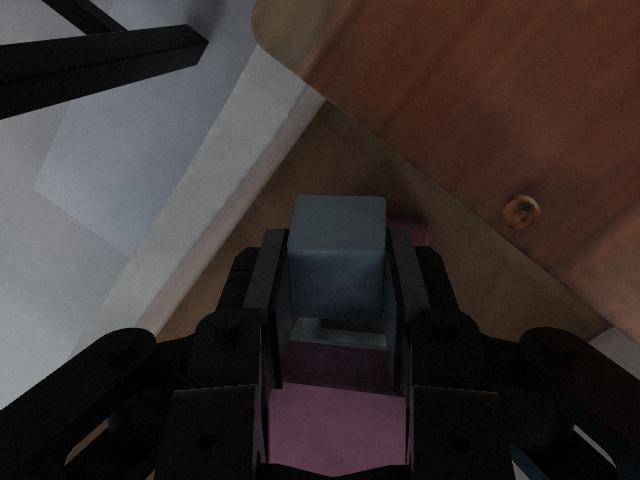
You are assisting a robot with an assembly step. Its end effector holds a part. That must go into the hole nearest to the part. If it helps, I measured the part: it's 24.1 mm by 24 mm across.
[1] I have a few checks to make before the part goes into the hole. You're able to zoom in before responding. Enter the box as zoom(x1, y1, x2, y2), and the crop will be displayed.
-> zoom(200, 160, 430, 390)
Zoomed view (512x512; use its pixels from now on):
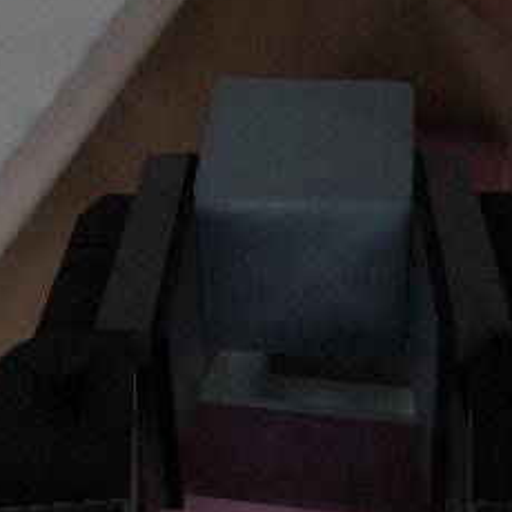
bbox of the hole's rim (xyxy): [213, 288, 442, 415]
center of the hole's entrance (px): (334, 345)
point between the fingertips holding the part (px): (305, 249)

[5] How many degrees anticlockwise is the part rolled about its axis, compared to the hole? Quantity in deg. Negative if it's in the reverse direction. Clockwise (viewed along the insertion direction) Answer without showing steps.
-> +7

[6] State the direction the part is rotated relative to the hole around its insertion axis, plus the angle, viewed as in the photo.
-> counterclockwise, 7°
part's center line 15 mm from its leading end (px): (308, 196)
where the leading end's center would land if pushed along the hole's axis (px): (311, 343)

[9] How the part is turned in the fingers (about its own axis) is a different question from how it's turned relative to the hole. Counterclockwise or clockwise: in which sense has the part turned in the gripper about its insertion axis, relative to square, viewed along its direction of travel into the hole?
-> Clockwise

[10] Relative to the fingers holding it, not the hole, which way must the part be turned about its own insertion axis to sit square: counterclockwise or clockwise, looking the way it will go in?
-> Counterclockwise

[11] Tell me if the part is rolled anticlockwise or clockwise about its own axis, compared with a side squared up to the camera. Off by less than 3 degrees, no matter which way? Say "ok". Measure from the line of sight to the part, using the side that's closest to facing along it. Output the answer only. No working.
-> clockwise

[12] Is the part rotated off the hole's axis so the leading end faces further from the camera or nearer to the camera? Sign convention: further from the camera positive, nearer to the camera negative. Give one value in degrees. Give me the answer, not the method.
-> +14
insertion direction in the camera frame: [0.04, 0.91, 0.42]
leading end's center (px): (310, 287)

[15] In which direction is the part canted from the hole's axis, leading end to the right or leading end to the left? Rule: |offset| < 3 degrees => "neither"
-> neither
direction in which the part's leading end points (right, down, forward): [0.04, 0.78, 0.62]
